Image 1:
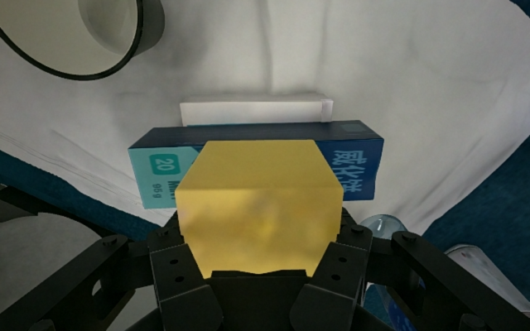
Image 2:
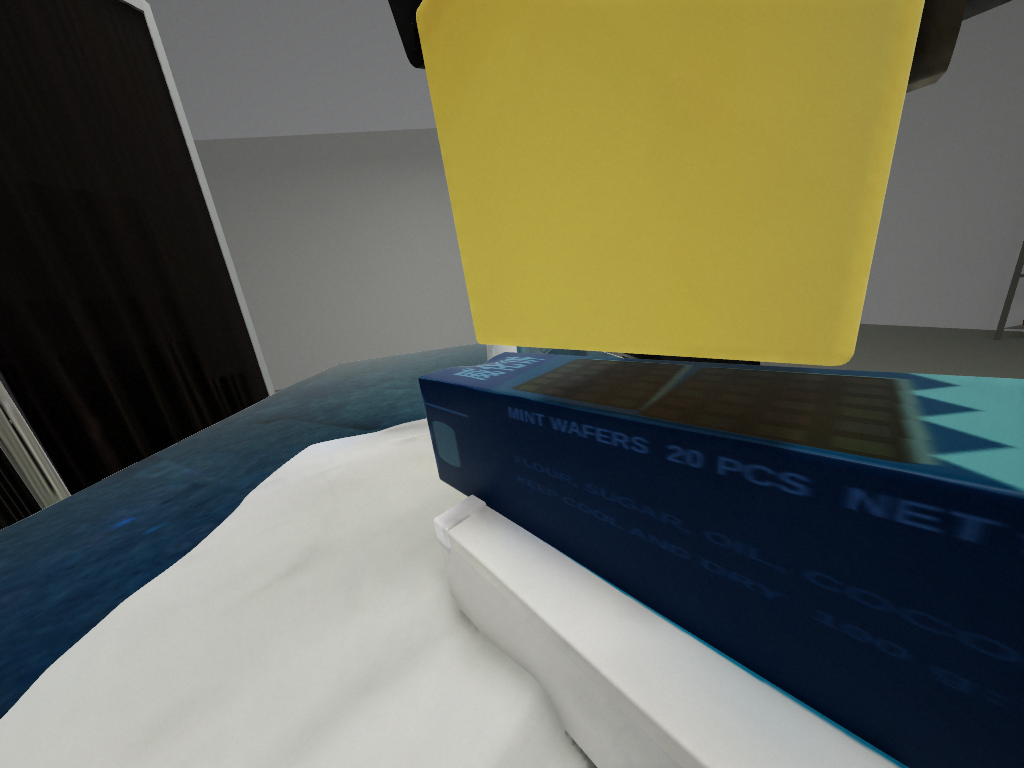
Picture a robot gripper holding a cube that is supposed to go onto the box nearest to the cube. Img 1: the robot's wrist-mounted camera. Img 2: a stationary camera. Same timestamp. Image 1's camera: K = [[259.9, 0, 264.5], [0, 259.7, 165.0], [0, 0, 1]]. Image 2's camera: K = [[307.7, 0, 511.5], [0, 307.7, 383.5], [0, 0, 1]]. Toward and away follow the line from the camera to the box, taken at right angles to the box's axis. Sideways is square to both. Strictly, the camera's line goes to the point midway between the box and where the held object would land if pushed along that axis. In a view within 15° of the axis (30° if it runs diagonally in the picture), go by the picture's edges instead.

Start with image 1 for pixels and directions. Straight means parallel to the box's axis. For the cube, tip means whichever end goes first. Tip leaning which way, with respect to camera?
Away from the camera.

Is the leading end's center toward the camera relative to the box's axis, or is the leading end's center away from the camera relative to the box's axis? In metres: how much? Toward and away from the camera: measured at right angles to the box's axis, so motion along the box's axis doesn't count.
toward, 0.0004 m

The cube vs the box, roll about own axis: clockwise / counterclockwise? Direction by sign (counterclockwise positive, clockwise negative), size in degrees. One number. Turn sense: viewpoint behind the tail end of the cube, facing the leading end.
-1

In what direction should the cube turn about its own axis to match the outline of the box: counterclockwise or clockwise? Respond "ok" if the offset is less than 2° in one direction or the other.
ok

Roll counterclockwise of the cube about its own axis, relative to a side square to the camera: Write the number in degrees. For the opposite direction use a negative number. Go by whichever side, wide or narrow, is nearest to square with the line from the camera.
1

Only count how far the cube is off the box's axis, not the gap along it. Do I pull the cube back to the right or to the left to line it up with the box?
left

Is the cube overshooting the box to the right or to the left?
right

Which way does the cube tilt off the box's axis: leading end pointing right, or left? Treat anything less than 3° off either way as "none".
none

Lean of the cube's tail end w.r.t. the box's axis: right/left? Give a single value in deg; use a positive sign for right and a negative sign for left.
-1

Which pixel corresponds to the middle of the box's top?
[258, 176]

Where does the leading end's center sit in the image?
[261, 187]

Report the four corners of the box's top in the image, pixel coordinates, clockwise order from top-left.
[126, 148], [385, 138], [374, 200], [143, 209]

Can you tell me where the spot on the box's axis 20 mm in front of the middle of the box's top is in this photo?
[258, 189]

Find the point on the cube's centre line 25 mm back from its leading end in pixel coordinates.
[260, 205]

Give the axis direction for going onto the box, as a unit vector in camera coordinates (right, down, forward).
[-0.02, -0.43, 0.90]

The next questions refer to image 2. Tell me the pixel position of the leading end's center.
[659, 317]

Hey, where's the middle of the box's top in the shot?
[668, 382]

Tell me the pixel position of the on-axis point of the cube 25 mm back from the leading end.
[658, 212]

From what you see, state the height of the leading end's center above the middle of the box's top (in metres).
0.0179 m

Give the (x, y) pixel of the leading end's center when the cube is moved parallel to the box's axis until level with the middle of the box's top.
[659, 382]

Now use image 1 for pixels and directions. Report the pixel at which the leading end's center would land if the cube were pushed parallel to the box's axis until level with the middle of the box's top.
[260, 175]

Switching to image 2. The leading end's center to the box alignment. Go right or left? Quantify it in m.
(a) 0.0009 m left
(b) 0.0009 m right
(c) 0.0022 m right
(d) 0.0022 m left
c

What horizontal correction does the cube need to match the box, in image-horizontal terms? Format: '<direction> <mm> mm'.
right 2.2 mm
